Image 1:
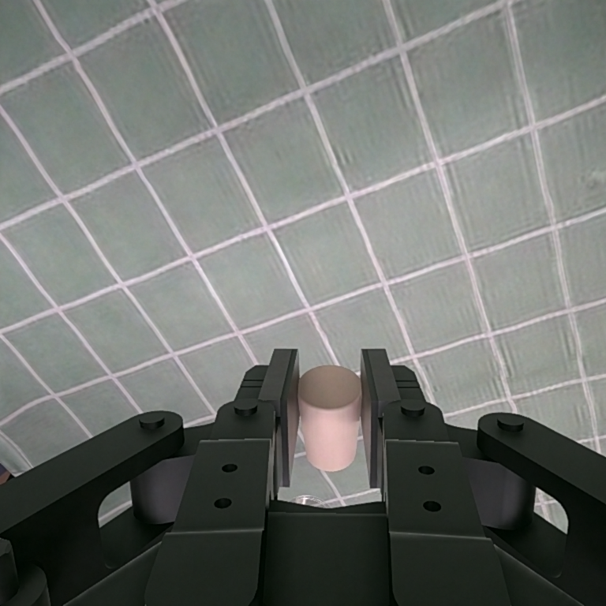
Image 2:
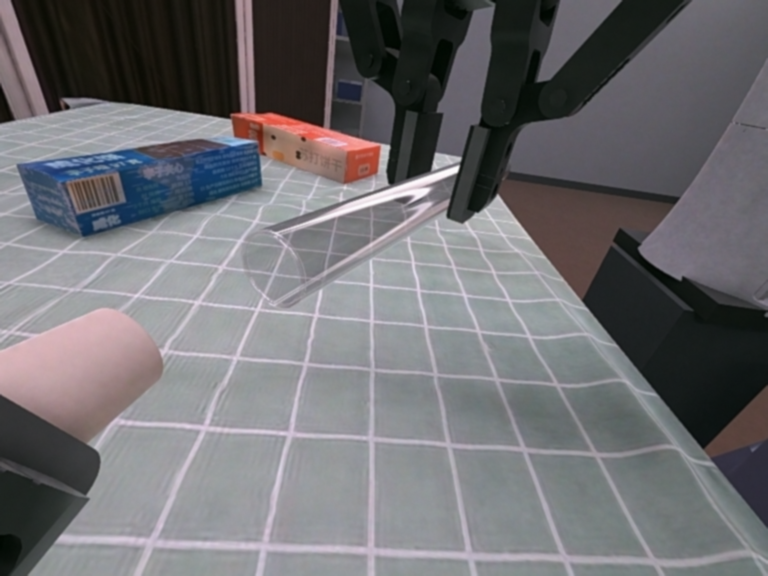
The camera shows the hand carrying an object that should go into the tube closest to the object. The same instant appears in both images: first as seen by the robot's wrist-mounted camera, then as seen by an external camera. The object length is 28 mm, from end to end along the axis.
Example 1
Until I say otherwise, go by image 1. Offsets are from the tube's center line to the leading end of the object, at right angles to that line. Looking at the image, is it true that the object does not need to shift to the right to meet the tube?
Yes
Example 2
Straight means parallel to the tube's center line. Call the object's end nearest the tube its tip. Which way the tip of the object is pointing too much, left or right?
It points too much to the right.
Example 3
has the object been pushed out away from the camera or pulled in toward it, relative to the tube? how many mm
pushed out away from the camera, 3.3 mm
